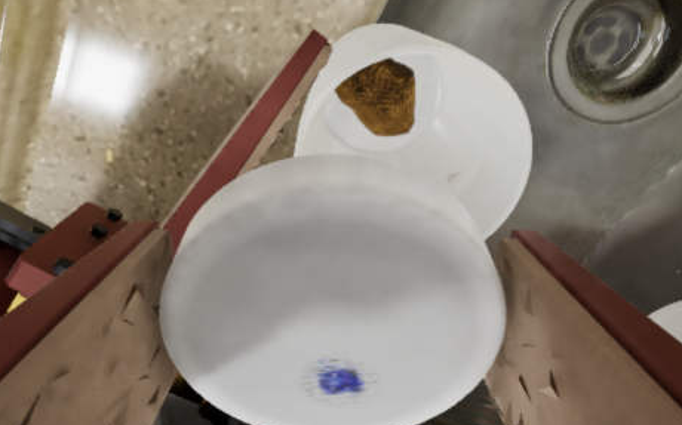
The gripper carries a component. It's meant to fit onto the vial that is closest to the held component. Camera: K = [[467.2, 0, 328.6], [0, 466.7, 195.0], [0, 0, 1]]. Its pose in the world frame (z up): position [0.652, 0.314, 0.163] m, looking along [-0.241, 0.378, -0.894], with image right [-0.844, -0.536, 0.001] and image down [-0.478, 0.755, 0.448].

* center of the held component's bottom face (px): (332, 291)
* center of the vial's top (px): (412, 170)
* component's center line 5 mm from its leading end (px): (332, 317)
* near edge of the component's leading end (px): (297, 154)
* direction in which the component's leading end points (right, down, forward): [0.01, -0.51, 0.86]
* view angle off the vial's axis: 25.6 deg
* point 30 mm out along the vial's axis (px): (457, 280)

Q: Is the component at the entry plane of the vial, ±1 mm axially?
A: no
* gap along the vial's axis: 18.2 mm
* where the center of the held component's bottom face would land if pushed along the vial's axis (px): (331, 226)
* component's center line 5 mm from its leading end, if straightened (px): (332, 315)

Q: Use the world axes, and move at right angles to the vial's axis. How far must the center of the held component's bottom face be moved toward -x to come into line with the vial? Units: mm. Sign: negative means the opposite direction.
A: 5.6

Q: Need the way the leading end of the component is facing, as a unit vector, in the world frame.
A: [0.03, -0.06, -1.00]

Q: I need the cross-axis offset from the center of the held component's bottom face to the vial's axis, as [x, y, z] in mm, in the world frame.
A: [-5.6, -16.3, 0.0]

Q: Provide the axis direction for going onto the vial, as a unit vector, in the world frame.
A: [0.00, 0.00, -1.00]

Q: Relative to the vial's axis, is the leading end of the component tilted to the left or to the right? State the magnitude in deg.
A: 1.3 deg right

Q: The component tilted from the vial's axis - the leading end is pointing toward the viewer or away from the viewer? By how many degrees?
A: 3.7 deg toward

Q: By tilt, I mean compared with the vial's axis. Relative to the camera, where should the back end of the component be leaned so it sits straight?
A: Toward the camera

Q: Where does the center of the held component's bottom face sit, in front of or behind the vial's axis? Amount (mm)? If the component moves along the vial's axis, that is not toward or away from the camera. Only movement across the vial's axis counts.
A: 7.9 mm behind

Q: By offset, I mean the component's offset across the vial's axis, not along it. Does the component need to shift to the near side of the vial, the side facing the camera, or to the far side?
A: near
